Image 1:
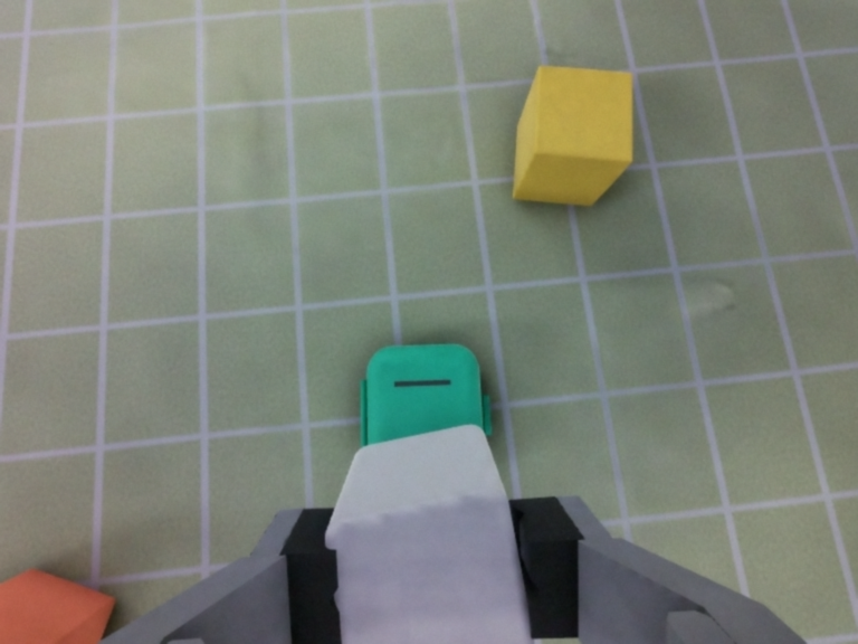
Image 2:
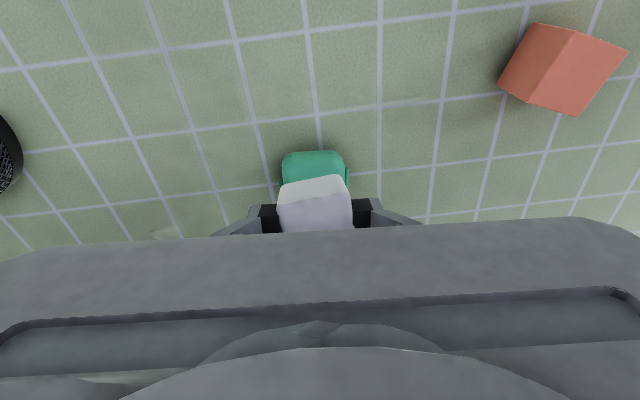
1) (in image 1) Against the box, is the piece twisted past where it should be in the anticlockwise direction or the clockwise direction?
anticlockwise
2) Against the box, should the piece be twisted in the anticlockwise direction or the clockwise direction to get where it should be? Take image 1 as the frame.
clockwise
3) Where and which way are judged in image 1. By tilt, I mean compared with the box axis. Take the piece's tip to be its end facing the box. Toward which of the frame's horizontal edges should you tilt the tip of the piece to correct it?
Toward the bottom edge
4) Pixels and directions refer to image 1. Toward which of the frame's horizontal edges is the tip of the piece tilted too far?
Toward the top edge
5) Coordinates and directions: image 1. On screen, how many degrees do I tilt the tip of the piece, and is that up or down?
11.2°, down
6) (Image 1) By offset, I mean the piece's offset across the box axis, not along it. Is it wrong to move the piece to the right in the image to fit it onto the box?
Yes
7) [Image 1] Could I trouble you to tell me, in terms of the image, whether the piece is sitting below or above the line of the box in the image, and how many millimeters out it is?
Below, 16.0 mm
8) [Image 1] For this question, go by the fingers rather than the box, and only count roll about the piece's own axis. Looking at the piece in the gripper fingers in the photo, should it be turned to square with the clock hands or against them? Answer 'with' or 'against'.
with
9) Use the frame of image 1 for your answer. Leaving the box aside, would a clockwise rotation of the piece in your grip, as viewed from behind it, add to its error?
No
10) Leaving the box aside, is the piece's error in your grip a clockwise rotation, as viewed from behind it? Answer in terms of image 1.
No
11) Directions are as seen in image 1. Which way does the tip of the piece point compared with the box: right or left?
Left
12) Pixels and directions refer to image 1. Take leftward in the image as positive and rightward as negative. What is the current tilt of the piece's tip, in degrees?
2.0°
